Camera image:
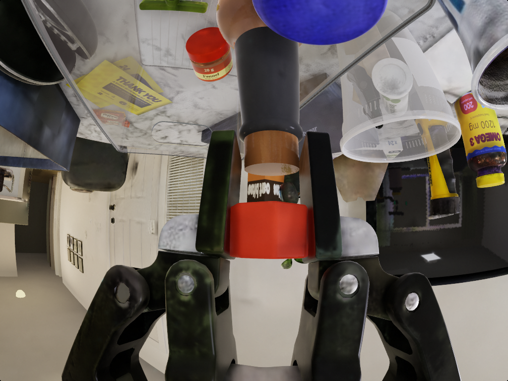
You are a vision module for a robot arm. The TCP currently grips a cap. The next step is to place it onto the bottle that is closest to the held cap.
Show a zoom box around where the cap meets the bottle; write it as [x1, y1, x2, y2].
[170, 60, 400, 290]
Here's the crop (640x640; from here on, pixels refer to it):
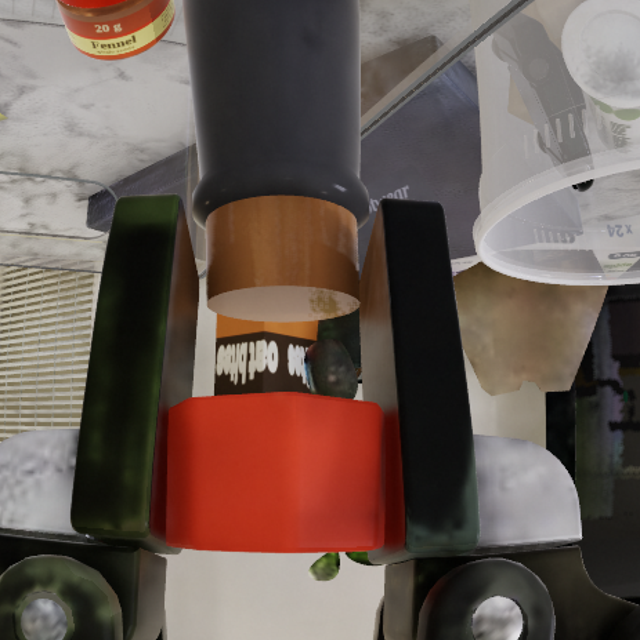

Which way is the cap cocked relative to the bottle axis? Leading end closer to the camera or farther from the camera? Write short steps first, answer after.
Leading end at (275, 416)
10 mm back along its center line: (274, 510)
If it were straight, that would be at (274, 510)
The difference has a component of 1.2 px closer to the camera
At about 0.95 px/mm, that's 1.2 / 0.95 = 1.3 mm
Its back end leans asin(1.3 / 10) = 7° that way, so its leading end points farther from the camera
Answer: Farther

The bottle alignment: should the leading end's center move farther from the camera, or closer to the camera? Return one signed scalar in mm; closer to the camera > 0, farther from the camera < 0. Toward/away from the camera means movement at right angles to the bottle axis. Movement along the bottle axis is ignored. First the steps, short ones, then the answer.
Leading end at (275, 416), bottle at (283, 306)
Gap along the axis ≈ 15.2 mm
Pushed straight on, it lands at (275, 278)
Its miss has a component of 27.3 px closer to the camera
Scale that way ≈ 2.08 px/mm
Offset = 27.3 / 2.08 = 13.1 mm
Answer: -13.1

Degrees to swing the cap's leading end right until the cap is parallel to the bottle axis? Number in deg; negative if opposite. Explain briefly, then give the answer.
Leading end at (275, 416)
10 mm back along its center line: (274, 510)
If it were straight, that would be at (274, 510)
The difference has a component of 0.3 px left
At about 9.51 px/mm, that's 0.3 / 9.51 = 0.0 mm
Its back end leans asin(0.0 / 10) = 0° that way
Answer: 0

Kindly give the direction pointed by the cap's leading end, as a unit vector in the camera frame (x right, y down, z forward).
[0.02, -0.96, 0.27]

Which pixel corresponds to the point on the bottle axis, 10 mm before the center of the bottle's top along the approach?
(283, 381)

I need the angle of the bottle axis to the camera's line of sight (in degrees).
77
